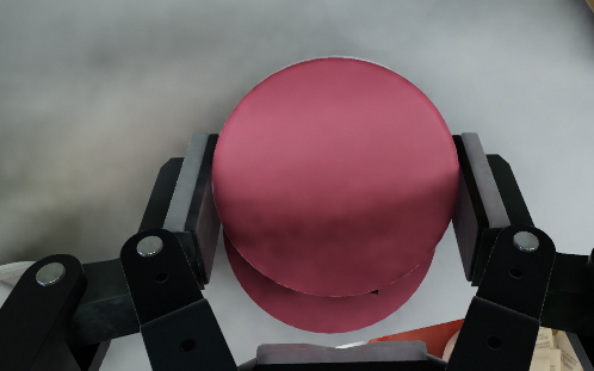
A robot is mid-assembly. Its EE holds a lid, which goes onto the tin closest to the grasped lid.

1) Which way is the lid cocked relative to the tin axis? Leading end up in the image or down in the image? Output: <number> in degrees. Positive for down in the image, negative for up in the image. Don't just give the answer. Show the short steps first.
Leading end at (335, 175)
10 mm back along its center line: (336, 186)
If it were straight, that would be at (339, 172)
The difference has a component of 13.1 px down in the image
At about 3.89 px/mm, that's 13.1 / 3.89 = 3.4 mm
Its back end leans asin(3.4 / 10) = 20° that way, so its leading end points up in the image
Final answer: -20
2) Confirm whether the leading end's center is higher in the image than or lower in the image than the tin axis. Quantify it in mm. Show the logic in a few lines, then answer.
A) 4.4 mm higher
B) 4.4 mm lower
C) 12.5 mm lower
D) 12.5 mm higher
Leading end at (335, 175), tin at (333, 221)
Gap along the axis ≈ 15.6 mm
Pushed straight on, it lands at (330, 179)
Its miss has a component of 41.6 px up in the image
Scale that way ≈ 3.32 px/mm
Offset = 41.6 / 3.32 = 12.5 mm
Final answer: D
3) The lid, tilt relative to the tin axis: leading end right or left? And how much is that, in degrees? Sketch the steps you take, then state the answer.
Leading end at (335, 175)
10 mm back along its center line: (336, 186)
If it were straight, that would be at (339, 172)
The difference has a component of 3.5 px left
At about 3.87 px/mm, that's 3.5 / 3.87 = 0.9 mm
Its back end leans asin(0.9 / 10) = 5° that way, so its leading end points right
Final answer: 5° right
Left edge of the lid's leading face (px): (216, 171)
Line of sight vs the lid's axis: 15°
